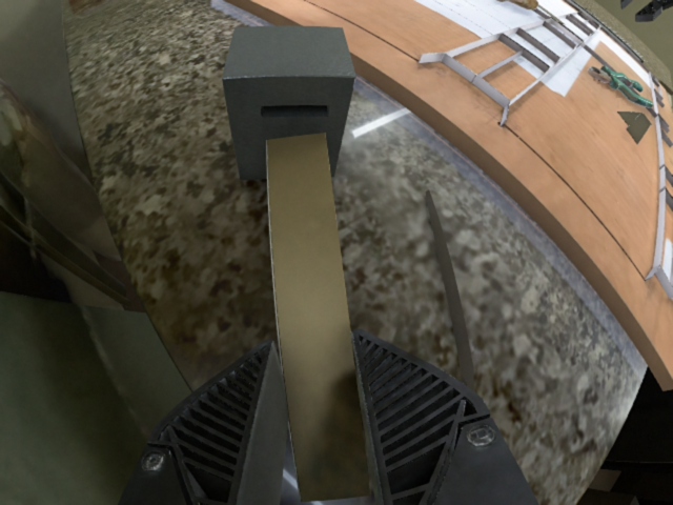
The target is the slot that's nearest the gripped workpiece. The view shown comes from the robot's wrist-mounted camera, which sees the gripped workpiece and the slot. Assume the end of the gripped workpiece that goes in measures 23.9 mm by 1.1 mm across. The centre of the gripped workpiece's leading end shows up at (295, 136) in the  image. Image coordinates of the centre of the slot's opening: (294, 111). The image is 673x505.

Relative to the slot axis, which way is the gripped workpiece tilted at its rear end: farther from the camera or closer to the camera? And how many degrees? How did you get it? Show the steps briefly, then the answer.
Leading end at (295, 136)
50 mm back along its center line: (305, 258)
If it were straight, that would be at (302, 252)
The difference has a component of 7.1 px farther from the camera
At about 1.17 px/mm, that's 7.1 / 1.17 = 6.1 mm
Its rear end leans asin(6.1 / 50) = 7° that way, so its leading end points closer to the camera
Final answer: Farther, 7 degrees
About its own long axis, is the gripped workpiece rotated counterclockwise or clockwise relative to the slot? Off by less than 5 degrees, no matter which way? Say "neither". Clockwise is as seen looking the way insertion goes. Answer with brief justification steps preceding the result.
Across its leading end, its midline runs from (266, 140) to (324, 133)
Matched to the slot, that would run from (266, 138) to (324, 135)
So it's rolled about 8° counterclockwise
Final answer: Counterclockwise
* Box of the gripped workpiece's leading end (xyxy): [266, 132, 324, 140]
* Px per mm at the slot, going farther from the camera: 1.7
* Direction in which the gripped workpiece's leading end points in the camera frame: [-0.12, -0.96, 0.27]
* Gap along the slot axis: 15.1 mm
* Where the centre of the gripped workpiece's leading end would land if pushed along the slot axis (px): (294, 111)
